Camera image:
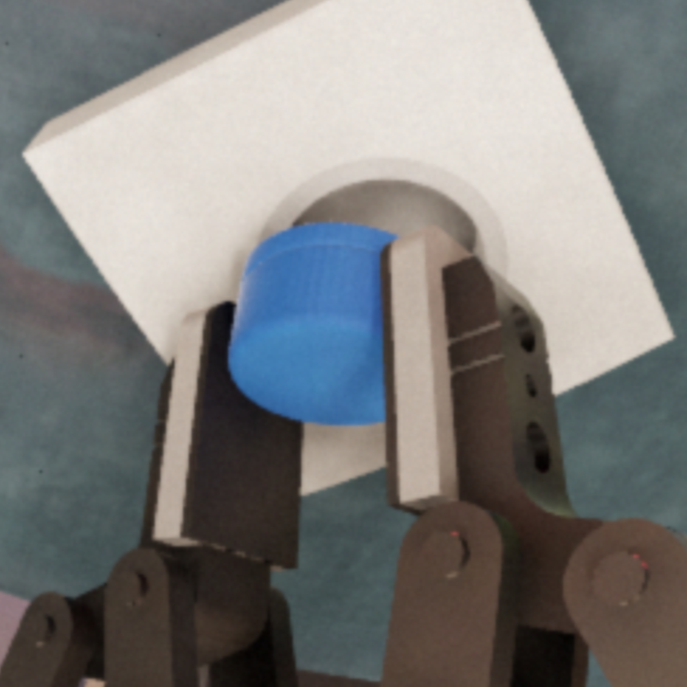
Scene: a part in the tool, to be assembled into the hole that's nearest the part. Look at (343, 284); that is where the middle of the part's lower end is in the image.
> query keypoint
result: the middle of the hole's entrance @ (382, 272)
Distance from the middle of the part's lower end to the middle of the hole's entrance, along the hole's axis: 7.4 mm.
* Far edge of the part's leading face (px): (353, 339)
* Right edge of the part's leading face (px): (445, 286)
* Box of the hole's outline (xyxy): [277, 179, 485, 354]
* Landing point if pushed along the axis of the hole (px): (342, 259)
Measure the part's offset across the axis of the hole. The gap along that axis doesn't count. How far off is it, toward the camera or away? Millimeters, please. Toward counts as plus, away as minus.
+3 mm
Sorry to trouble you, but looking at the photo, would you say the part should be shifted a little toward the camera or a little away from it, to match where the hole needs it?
away
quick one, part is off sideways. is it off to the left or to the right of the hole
to the left
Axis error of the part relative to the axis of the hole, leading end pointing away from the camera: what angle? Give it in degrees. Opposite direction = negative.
-21
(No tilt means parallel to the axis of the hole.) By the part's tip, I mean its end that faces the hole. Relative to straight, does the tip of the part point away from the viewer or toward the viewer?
toward
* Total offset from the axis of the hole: 0.007 m
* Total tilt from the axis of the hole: 22 degrees
